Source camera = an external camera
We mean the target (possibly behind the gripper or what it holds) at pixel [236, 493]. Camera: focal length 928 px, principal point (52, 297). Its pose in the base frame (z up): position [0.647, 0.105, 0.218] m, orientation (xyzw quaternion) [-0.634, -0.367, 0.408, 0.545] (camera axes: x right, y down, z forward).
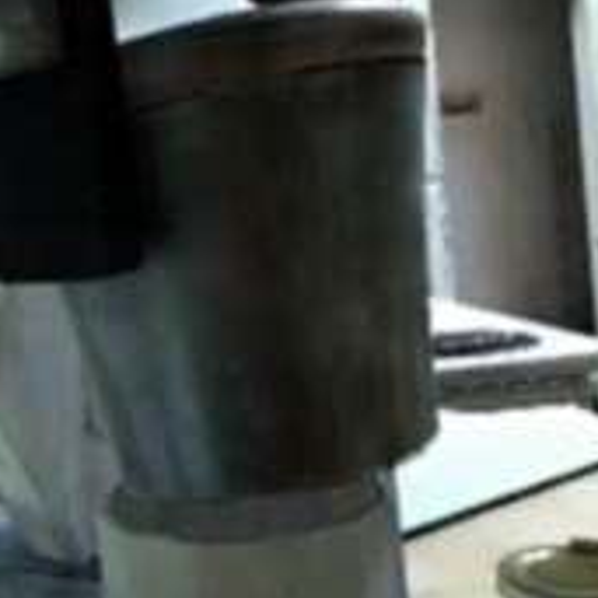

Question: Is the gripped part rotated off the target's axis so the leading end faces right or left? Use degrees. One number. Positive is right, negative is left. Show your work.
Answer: Leading end at (274, 450)
50 mm back along its center line: (209, 131)
If it were straight, that would be at (241, 126)
The difference has a component of 31.7 px left
At about 6.75 px/mm, that's 31.7 / 6.75 = 4.7 mm
Its tail end leans asin(4.7 / 50) = 5° that way, so its leading end points right
Answer: +5
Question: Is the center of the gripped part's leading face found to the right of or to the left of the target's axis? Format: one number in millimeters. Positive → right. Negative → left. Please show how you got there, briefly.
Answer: Leading end at (274, 450), target at (236, 493)
Gap along the axis ≈ 4.6 mm
Pushed straight on, it lands at (277, 479)
Its miss has a component of 42.4 px right
Scale that way ≈ 6.68 px/mm
Offset = 42.4 / 6.68 = 6.3 mm
Answer: +6.3
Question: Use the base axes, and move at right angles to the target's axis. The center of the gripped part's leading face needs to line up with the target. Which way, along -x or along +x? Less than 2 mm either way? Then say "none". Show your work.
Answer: Move right ≈ -6.3 mm, along [0.56, 0.83, 0.00]
Move to the far side ≈ -5.7 mm, along [-0.83, 0.56, 0.00]
x: -6.3 × 0.56 + -5.7 × -0.83 = 1.2 mm
Answer: none
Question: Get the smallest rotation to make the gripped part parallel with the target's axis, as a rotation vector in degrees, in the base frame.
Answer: [-4, 3, 0]
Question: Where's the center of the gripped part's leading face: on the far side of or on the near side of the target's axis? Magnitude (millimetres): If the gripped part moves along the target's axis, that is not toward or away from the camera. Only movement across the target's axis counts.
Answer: far side, 5.7 mm
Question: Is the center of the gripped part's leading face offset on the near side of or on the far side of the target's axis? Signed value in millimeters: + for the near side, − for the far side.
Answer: -5.7
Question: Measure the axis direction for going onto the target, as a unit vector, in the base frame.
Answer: [0.00, 0.00, -1.00]
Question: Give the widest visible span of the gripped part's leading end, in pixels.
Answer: 325 px
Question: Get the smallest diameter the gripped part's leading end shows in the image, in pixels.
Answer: 83 px
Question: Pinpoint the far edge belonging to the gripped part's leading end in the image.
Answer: (267, 415)
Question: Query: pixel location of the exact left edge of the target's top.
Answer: (95, 501)
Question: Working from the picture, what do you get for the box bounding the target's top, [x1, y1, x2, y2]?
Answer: [97, 455, 386, 543]
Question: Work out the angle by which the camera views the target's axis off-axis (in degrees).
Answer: 73 degrees
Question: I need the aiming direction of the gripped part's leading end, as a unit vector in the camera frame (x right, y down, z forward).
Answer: [0.21, 0.98, 0.05]
